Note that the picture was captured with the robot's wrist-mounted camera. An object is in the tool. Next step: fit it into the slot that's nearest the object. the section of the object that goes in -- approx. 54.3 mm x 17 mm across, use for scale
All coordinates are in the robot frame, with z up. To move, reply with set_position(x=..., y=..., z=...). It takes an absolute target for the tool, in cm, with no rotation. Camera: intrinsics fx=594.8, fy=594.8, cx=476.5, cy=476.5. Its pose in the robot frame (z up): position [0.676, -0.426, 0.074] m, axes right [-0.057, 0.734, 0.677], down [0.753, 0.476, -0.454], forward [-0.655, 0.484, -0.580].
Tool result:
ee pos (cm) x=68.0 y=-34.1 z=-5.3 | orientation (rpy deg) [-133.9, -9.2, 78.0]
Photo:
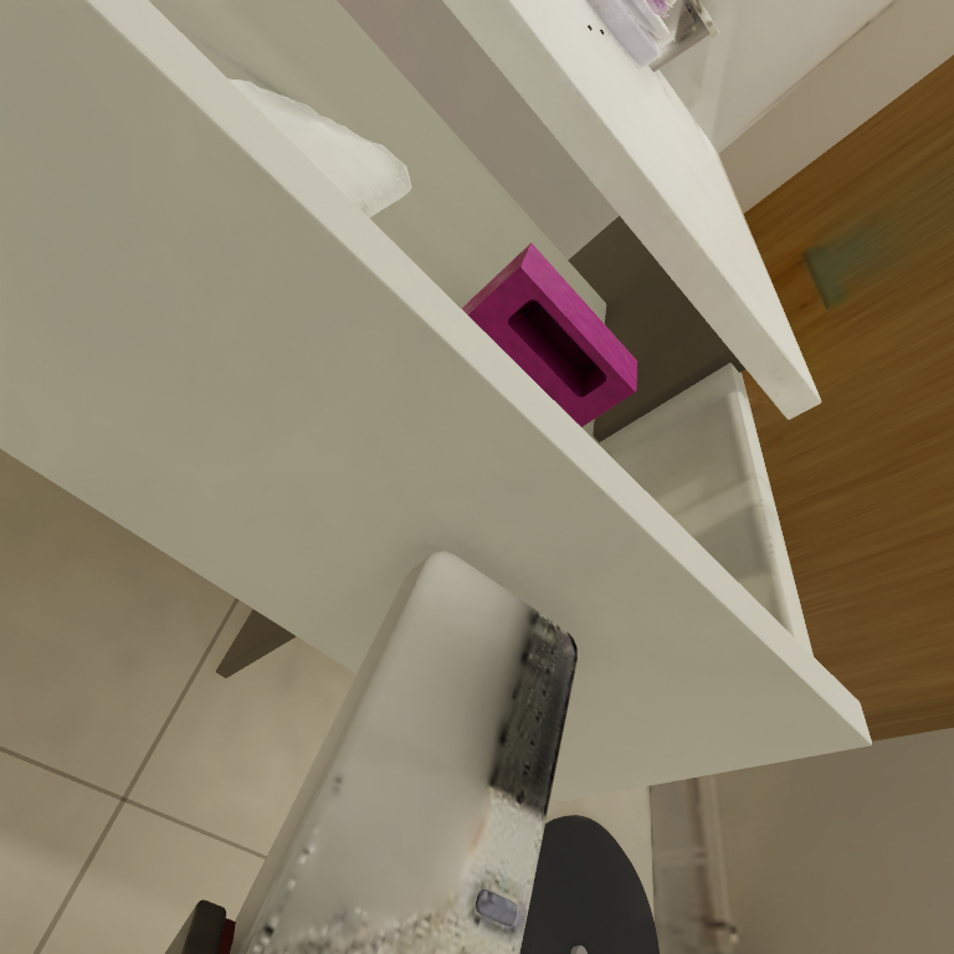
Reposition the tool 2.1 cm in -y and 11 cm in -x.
set_position(x=57.0, y=-36.2, z=-5.3)
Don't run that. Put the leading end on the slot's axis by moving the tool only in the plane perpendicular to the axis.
set_position(x=68.0, y=-34.1, z=-5.4)
